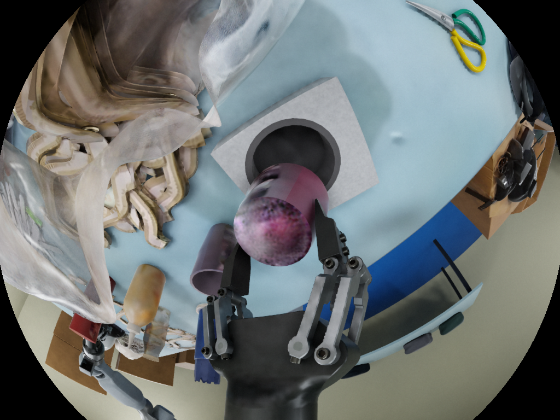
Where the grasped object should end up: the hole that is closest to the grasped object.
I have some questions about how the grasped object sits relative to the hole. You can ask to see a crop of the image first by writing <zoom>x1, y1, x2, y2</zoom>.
<zoom>210, 50, 430, 270</zoom>
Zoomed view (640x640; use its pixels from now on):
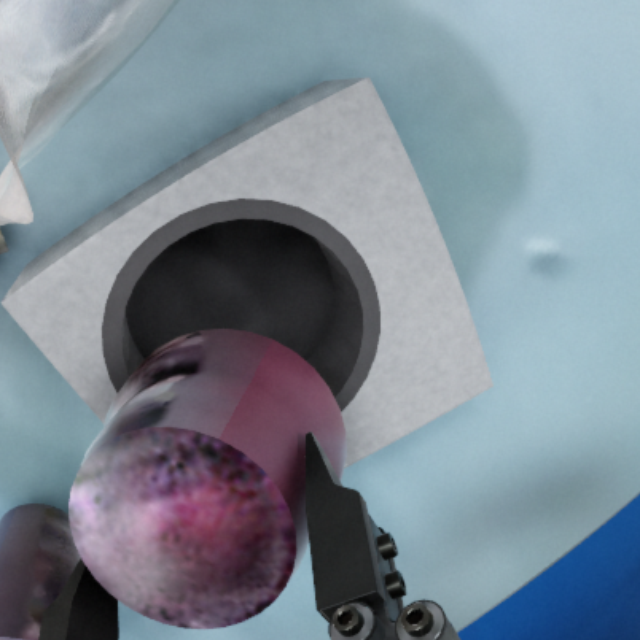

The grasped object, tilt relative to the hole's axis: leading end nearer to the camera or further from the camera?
further

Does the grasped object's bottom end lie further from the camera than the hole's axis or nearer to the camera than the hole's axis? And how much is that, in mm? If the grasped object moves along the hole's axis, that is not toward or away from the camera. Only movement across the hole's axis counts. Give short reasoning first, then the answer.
Leading end at (227, 445), hole at (245, 339)
Gap along the axis ≈ 15.9 mm
Pushed straight in, it lands at (221, 421)
Its miss has a component of 72.1 px further from the camera
Scale that way ≈ 2.45 px/mm
Offset = 72.1 / 2.45 = 29.4 mm
Final answer: further, 29.4 mm

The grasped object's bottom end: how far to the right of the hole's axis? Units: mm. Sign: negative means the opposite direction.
-16.6

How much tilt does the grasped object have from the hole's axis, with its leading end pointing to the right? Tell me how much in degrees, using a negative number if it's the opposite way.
16

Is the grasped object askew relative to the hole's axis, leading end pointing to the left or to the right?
right
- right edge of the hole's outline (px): (362, 308)
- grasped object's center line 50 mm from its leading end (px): (188, 517)
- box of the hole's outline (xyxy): [121, 219, 363, 442]
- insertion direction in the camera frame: [-0.09, -0.58, 0.81]
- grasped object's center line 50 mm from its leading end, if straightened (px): (249, 545)
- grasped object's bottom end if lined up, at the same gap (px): (253, 359)
